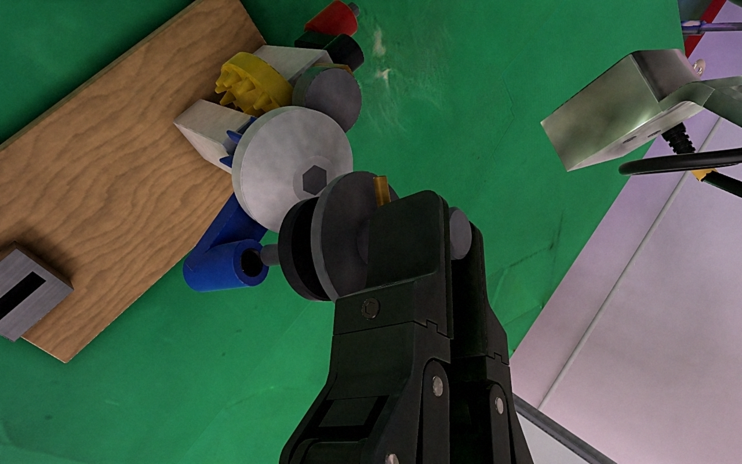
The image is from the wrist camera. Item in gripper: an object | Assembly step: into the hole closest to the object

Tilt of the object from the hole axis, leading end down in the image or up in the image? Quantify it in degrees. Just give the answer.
up, 1°

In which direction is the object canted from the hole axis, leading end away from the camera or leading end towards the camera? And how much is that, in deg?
away, 2°

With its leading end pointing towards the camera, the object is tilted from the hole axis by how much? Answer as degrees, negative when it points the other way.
-2

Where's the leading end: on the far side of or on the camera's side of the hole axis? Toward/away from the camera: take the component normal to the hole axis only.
far side
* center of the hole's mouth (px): [251, 262]
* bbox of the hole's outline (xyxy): [241, 250, 261, 274]
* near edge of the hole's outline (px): [241, 263]
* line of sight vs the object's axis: 39°
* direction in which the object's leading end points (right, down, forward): [-0.77, 0.11, 0.62]
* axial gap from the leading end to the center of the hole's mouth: 3 mm
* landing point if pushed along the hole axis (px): [262, 256]
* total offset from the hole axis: 5 mm
